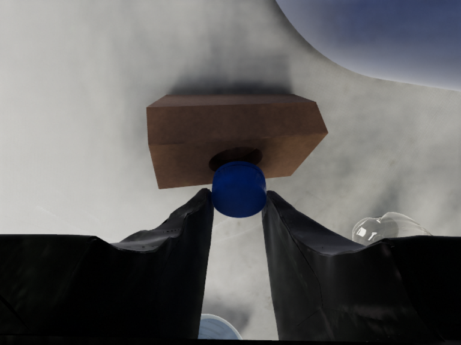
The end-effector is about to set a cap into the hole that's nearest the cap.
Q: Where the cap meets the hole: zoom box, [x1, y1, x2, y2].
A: [190, 130, 290, 230]
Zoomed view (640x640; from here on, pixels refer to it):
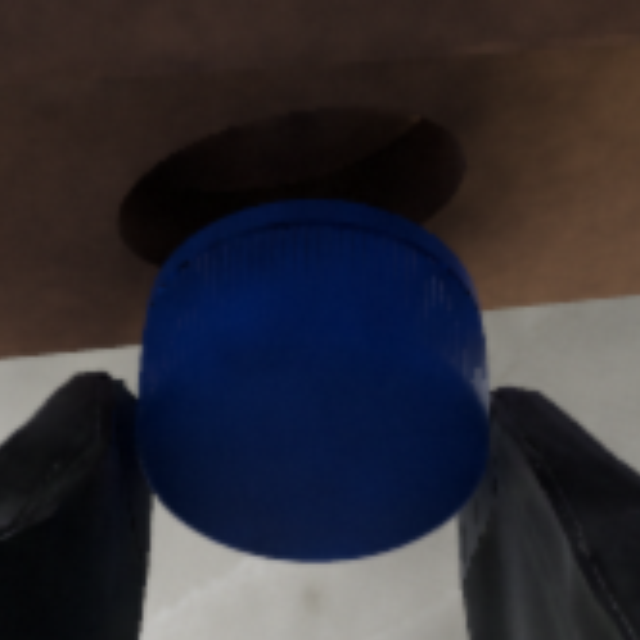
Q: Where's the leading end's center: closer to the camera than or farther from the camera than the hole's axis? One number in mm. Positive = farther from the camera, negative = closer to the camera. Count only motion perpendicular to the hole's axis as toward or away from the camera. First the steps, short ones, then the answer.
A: Leading end at x=312, y=326, hole at x=292, y=200
Gap along the axis ≈ 8.9 mm
Pushed straight in, it lands at x=294, y=236
Its miss has a component of 35.0 px farther from the camera
Scale that way ≈ 4.96 px/mm
Offset = 35.0 / 4.96 = 7.1 mm
Final answer: 7.1
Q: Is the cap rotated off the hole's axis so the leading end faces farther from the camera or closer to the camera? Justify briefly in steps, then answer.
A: If it were straight, the cap would be seen about 68° from end-on
It's seen about 45° from end-on
Its tail end leans 68 - 45 = 23° closer to the camera, so its leading end points farther from the camera
Final answer: farther
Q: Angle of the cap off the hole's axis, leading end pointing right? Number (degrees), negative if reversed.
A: 8
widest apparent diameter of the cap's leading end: 334 px
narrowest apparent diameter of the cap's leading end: 236 px
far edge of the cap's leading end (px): x=326, y=436
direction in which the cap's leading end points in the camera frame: [0.02, -0.68, 0.73]
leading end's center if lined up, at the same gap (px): x=312, y=293
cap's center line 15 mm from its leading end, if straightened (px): x=347, y=488
